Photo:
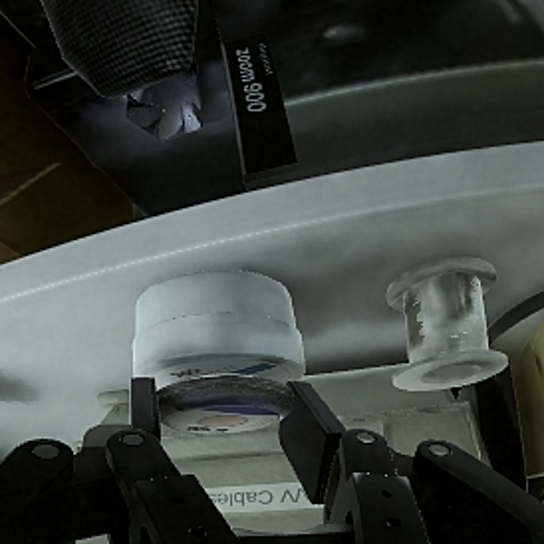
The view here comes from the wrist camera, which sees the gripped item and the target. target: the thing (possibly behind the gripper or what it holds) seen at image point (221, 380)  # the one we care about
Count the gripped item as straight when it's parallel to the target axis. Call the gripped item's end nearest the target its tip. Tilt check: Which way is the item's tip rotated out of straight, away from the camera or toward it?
The tip is rotated 2° away from the camera.
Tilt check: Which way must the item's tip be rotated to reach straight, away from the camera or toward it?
The tip must be rotated 2° toward the camera.
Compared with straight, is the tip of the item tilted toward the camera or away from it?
The tip is tilted 2° away from the camera.
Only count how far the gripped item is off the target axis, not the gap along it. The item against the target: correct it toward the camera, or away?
away
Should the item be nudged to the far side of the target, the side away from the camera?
Yes
